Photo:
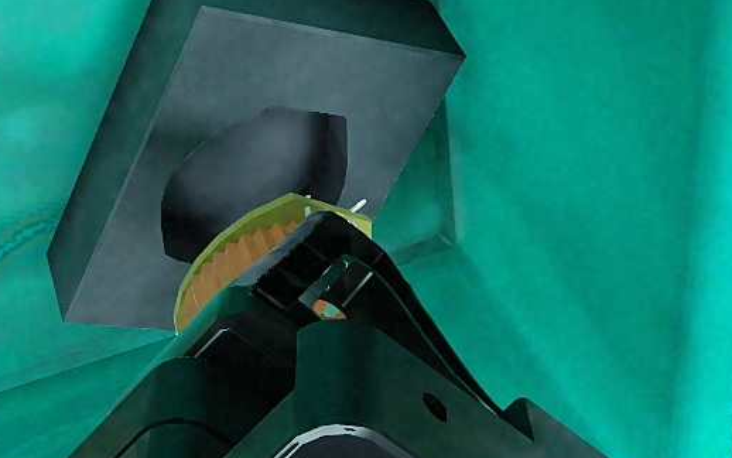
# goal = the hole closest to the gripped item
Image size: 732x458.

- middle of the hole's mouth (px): (254, 193)
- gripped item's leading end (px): (271, 275)
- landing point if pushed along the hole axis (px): (239, 195)

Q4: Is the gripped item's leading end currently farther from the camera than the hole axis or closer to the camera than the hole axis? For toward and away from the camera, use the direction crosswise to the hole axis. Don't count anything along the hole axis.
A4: closer

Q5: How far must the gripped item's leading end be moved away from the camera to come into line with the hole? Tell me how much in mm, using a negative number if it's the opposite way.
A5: 0.8

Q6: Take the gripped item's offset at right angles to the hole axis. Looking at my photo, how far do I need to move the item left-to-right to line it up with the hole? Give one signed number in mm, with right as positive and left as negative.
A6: +2.5 mm
